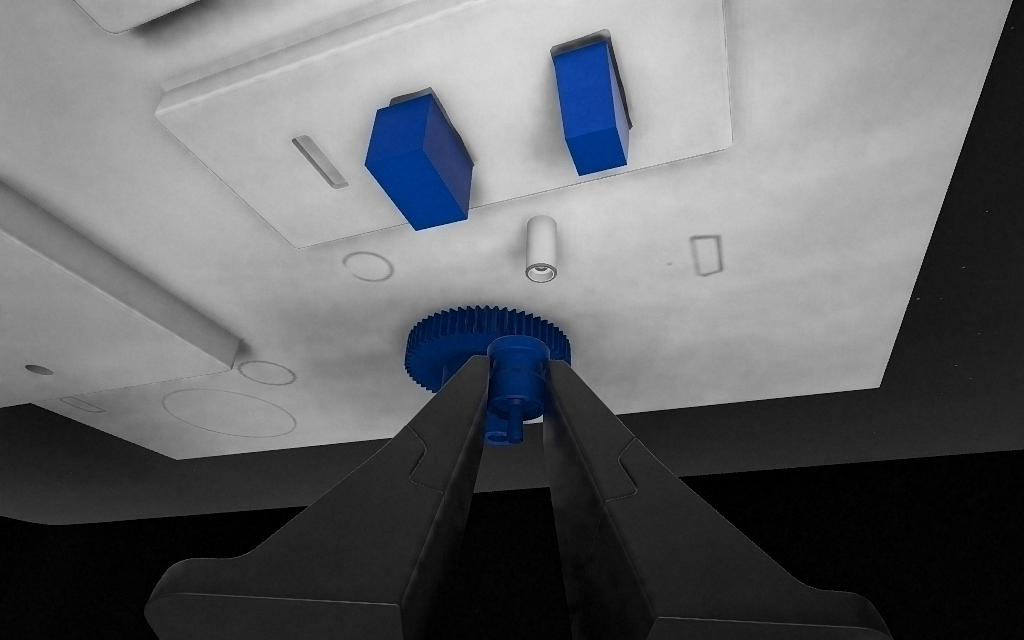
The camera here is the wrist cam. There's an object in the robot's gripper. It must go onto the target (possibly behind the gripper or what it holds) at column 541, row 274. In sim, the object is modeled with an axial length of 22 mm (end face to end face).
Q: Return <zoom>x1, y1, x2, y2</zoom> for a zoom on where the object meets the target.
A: <zoom>320, 120, 700, 500</zoom>
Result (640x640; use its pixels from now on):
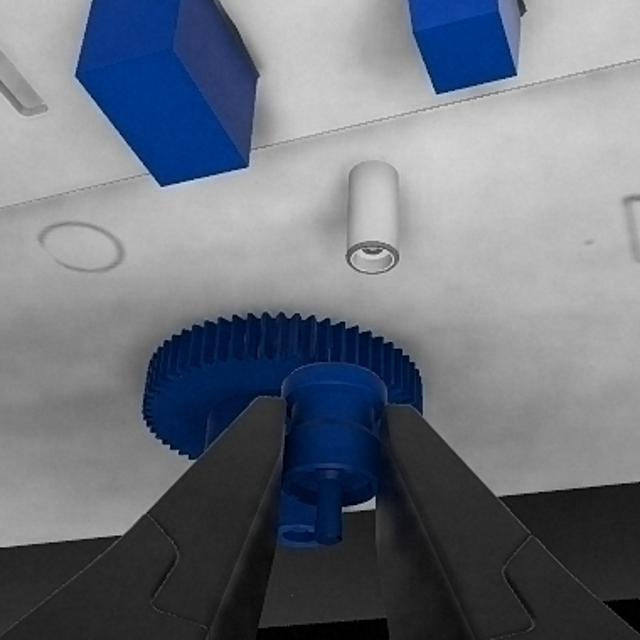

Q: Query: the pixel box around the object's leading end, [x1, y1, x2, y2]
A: [282, 359, 386, 412]

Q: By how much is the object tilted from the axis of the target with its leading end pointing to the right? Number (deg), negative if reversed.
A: 0

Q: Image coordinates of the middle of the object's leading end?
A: (334, 387)

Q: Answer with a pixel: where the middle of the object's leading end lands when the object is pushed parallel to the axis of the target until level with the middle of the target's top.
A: (339, 233)

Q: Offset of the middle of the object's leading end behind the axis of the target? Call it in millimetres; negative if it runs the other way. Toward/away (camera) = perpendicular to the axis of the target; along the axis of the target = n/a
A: -6.7

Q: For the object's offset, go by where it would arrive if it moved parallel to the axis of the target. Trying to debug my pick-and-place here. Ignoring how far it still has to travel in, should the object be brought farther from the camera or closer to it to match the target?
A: Farther

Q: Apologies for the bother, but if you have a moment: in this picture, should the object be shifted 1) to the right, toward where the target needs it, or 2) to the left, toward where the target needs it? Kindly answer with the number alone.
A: 1

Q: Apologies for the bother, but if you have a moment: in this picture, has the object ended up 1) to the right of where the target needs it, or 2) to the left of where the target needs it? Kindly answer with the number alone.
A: 2

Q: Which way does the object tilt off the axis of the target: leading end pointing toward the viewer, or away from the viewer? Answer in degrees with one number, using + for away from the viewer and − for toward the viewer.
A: 1

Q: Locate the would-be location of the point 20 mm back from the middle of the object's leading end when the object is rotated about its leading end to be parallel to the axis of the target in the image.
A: (329, 525)

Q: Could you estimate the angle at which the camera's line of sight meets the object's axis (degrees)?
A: 60 degrees

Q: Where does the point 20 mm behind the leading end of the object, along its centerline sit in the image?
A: (328, 523)

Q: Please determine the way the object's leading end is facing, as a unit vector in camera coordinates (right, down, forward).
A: [0.04, -0.84, 0.54]

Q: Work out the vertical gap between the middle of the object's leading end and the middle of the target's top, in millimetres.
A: 26.6 mm

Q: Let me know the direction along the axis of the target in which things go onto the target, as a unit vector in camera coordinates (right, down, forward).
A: [0.04, -0.85, 0.52]

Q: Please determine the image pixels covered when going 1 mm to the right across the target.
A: 6.4

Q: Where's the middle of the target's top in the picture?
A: (372, 260)
